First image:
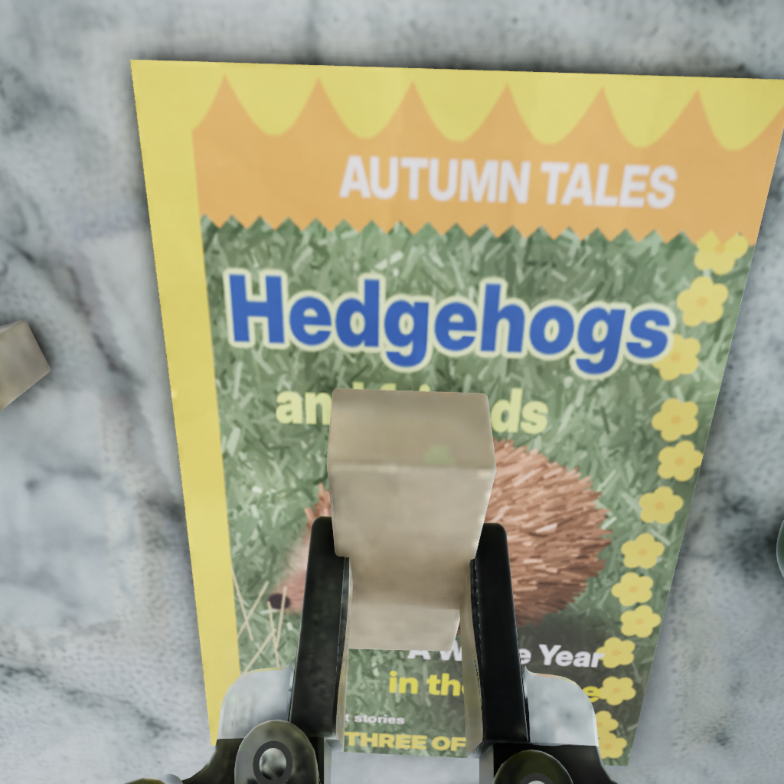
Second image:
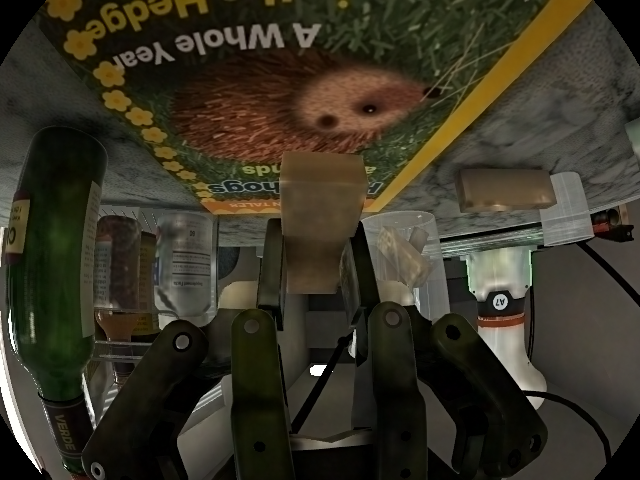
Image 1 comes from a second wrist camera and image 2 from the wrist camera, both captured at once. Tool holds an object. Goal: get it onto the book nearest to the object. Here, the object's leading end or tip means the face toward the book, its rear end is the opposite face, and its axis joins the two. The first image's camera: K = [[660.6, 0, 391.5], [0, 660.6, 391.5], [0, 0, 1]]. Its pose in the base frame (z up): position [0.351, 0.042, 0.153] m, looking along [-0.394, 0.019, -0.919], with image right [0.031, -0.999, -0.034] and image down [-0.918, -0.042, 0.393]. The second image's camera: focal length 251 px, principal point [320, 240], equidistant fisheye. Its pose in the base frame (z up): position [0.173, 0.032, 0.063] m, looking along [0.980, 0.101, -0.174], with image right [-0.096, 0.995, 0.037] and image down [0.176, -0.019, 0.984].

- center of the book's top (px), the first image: [431, 490]
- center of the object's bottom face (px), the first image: [402, 508]
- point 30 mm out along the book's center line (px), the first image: [434, 564]
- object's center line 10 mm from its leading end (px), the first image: [402, 553]
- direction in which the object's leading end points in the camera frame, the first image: [0.01, -0.75, 0.66]
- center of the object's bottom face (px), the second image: [315, 225]
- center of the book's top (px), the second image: [298, 145]
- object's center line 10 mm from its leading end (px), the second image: [316, 244]
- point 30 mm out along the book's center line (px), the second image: [298, 216]
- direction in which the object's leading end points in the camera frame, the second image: [-0.04, -0.81, 0.58]
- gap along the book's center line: 30.0 mm
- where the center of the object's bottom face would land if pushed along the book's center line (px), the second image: [313, 161]
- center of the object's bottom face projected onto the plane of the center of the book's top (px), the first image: [405, 440]

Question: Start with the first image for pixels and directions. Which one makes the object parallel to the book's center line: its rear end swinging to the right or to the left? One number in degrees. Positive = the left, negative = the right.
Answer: 1

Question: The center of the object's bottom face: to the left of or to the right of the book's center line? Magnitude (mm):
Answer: 6.5 mm left

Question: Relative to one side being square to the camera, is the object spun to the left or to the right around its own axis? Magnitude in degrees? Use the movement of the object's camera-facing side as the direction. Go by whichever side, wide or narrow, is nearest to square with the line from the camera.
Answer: 2 degrees right

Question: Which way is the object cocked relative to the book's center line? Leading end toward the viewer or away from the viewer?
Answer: toward

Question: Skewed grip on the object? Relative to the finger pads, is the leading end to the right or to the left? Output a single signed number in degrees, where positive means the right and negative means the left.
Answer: 0

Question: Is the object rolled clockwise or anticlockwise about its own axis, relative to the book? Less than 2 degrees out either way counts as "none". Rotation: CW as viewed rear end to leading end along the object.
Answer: none

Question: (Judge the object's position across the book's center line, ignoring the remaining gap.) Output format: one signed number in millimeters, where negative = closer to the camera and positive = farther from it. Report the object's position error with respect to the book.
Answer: -14.0

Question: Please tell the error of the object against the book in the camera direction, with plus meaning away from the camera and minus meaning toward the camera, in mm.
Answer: -14.0 mm

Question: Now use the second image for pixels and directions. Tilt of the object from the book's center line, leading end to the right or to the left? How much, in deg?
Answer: 0 degrees
